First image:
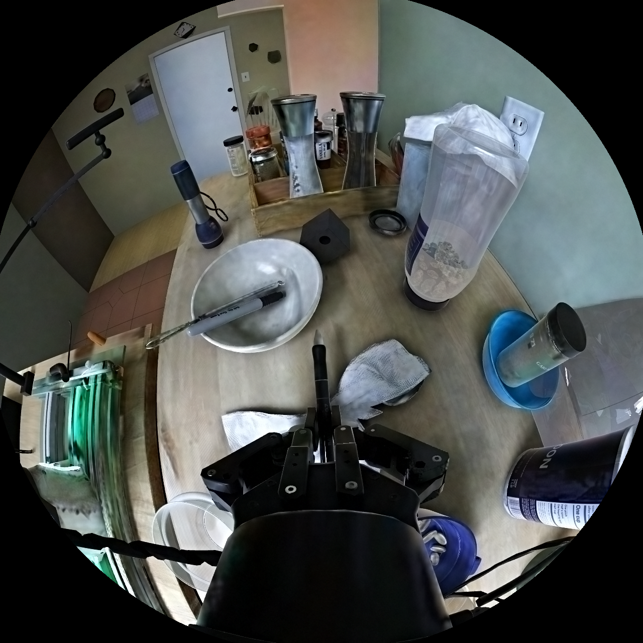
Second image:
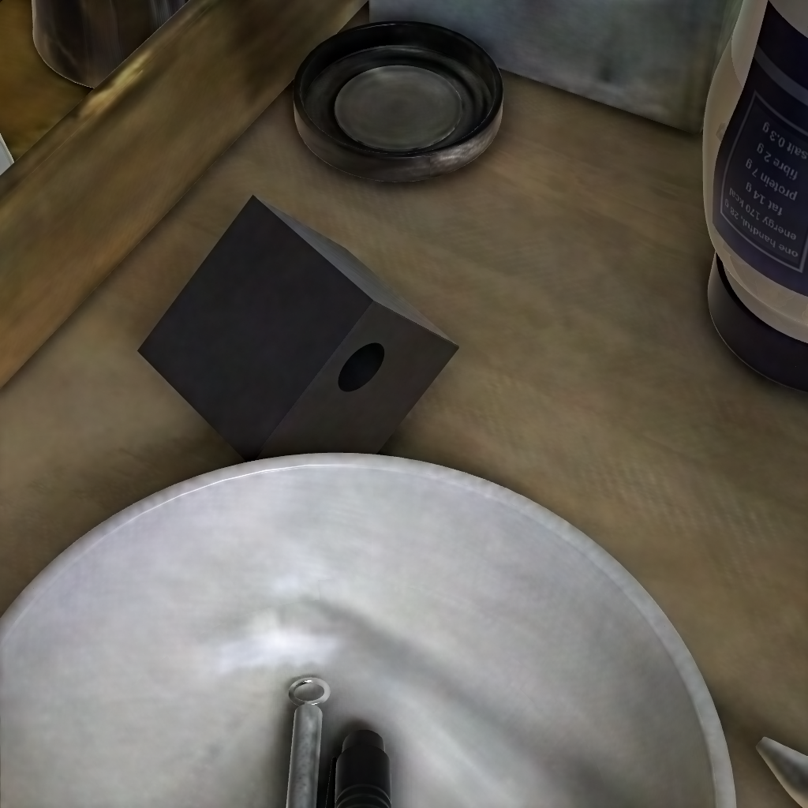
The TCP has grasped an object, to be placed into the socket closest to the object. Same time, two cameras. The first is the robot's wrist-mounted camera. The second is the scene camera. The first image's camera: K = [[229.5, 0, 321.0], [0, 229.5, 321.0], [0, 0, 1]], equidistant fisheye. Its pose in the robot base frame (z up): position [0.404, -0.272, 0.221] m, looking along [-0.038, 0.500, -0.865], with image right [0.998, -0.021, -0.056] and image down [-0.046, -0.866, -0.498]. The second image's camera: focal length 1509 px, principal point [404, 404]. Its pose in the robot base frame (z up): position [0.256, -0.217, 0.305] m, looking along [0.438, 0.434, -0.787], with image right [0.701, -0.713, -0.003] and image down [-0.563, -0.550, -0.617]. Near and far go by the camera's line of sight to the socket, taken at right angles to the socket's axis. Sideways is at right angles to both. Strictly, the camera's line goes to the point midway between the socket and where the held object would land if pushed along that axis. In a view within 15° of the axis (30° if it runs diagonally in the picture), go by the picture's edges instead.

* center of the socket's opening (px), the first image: [324, 240]
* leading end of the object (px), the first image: [317, 329]
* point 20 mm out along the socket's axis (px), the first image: [323, 251]
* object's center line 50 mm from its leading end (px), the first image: [321, 386]
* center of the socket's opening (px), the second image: [361, 367]
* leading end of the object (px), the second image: [759, 741]
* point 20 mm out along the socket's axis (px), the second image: [420, 421]
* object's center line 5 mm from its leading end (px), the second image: [781, 759]
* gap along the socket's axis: 118 mm
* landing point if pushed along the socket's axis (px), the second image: [360, 375]
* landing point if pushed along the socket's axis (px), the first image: [324, 241]

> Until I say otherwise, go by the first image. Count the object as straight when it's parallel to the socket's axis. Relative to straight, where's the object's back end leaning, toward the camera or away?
It's leaning away from the camera.

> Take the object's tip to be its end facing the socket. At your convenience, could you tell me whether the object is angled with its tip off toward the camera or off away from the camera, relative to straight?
Toward

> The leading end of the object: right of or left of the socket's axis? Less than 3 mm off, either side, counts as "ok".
ok

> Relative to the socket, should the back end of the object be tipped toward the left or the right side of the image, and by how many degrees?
Toward the left side, 8 degrees

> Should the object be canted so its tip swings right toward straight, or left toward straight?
Right

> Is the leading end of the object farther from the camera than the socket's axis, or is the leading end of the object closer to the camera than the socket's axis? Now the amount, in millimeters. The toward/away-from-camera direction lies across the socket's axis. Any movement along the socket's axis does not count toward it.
farther, 2 mm

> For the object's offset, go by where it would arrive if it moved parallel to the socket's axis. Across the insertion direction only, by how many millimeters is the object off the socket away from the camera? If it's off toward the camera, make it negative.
+2 mm
